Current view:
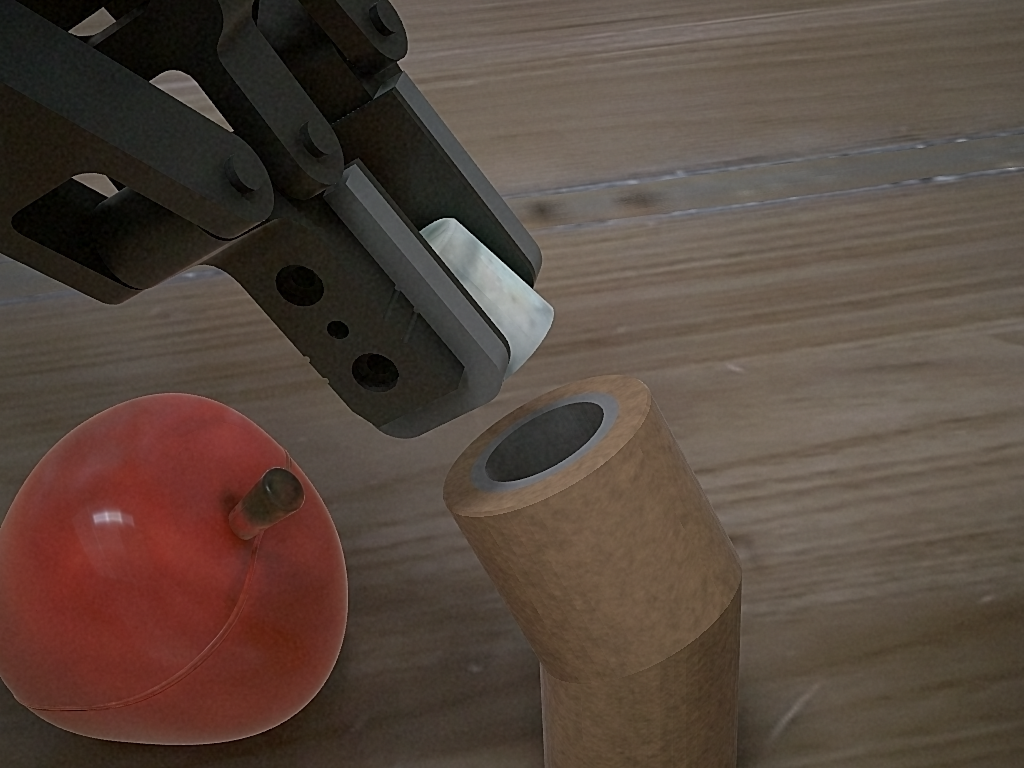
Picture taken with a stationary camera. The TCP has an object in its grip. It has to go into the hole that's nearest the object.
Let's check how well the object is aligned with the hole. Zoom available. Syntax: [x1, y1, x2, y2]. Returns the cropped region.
[360, 260, 650, 550]
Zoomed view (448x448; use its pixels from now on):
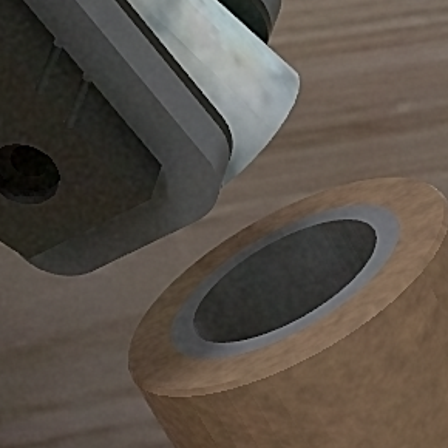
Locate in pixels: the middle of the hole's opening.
[284, 279]
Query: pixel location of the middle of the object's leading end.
[225, 141]
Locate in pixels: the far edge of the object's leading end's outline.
[210, 114]
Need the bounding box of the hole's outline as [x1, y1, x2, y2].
[193, 219, 376, 342]
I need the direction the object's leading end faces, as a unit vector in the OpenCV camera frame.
[0.67, 0.67, 0.33]
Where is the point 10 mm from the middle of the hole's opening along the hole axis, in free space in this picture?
[235, 194]
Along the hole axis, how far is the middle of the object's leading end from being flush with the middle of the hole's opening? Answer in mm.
15.3 mm
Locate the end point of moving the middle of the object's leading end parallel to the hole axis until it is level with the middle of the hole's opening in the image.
[299, 272]
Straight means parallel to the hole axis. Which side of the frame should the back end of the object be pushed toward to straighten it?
Right
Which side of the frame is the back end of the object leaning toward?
Left
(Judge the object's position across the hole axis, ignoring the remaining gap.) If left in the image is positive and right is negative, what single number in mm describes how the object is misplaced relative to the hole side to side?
-1.6 mm
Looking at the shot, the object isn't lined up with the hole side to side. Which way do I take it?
Left
